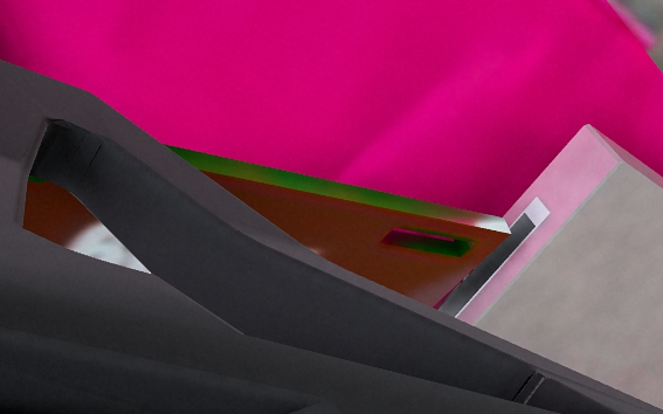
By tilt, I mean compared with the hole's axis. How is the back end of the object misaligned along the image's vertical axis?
Tilted down
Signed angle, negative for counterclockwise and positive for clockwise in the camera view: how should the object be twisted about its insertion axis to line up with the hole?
-14°
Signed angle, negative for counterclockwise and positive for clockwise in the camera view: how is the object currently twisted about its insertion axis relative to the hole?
14°
